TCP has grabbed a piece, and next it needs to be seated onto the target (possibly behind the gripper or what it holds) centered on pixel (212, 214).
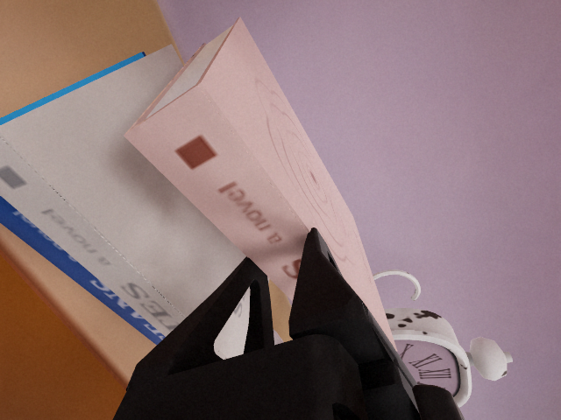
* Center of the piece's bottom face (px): (280, 207)
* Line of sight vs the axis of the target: 59 deg
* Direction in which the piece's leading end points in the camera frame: [-0.86, 0.40, 0.31]
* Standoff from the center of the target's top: 55.0 mm
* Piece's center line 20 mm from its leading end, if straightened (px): (304, 201)
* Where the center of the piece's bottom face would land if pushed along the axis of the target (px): (221, 220)
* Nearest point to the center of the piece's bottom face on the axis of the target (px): (273, 199)

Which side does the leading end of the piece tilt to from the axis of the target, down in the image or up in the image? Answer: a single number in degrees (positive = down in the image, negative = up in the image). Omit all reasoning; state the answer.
+11

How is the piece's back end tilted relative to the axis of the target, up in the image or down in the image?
Up

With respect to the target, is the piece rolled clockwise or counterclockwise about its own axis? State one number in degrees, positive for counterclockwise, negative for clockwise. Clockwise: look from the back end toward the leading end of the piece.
+4

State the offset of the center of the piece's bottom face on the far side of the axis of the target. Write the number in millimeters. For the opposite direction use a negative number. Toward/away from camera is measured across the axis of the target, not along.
+11.9

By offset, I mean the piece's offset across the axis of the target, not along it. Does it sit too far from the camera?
Yes.
